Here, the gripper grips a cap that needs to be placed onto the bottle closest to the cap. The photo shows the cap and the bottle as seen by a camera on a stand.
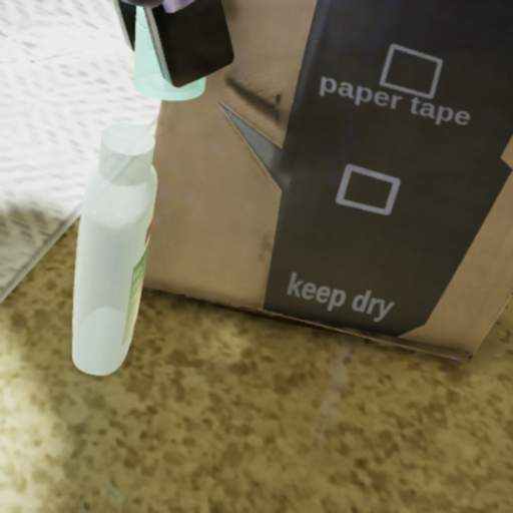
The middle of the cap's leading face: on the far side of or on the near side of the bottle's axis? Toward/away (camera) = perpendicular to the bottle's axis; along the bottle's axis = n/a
far side
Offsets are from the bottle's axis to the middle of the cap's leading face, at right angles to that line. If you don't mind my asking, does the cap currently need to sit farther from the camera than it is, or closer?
closer
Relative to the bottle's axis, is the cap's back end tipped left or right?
left
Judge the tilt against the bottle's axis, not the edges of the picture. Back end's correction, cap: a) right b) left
a
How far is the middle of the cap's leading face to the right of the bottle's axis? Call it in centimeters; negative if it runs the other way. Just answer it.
1.07
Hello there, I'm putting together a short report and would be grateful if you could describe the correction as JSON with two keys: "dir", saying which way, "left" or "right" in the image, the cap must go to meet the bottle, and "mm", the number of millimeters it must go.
{"dir": "left", "mm": 10.7}
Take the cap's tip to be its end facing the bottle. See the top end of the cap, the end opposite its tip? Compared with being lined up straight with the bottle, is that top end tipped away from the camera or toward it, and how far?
Away from the camera, 11 degrees.
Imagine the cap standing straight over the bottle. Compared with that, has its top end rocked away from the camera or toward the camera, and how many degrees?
Away from the camera, 11 degrees.
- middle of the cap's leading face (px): (169, 86)
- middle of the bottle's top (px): (128, 138)
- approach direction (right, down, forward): [-0.20, 0.71, 0.67]
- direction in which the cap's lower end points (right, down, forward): [-0.11, 0.84, 0.54]
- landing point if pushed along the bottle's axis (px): (161, 139)
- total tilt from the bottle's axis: 12°
